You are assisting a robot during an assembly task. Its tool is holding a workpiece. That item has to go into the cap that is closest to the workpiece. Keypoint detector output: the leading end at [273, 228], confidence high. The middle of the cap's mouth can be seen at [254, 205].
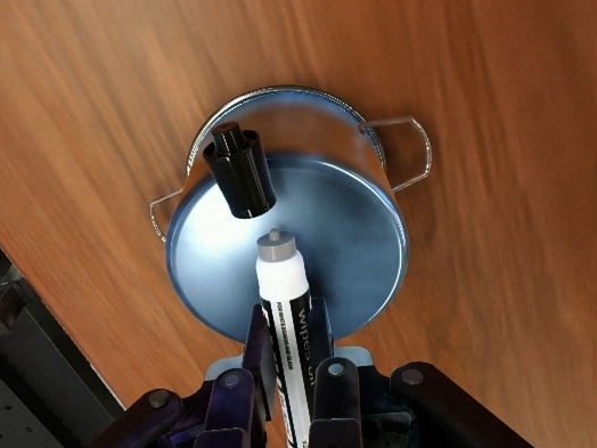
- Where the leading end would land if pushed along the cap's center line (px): [262, 199]
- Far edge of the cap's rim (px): [250, 196]
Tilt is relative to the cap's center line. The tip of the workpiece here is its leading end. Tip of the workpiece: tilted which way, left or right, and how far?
9.6° to the right
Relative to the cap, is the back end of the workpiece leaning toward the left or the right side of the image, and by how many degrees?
Toward the left side, 9.6 degrees
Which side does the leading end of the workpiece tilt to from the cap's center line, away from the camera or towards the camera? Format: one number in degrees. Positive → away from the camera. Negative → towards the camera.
10.8
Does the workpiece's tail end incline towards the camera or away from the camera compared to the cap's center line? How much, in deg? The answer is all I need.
Towards, 10.8°
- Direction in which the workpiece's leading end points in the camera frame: [-0.16, -0.94, -0.28]
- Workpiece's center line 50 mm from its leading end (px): [295, 354]
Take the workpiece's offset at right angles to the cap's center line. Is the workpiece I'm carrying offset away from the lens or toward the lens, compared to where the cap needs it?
It's offset away from the lens.
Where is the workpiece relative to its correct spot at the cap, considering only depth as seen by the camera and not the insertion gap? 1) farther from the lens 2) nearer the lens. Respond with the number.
1
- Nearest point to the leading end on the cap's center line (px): [265, 234]
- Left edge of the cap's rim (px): [233, 213]
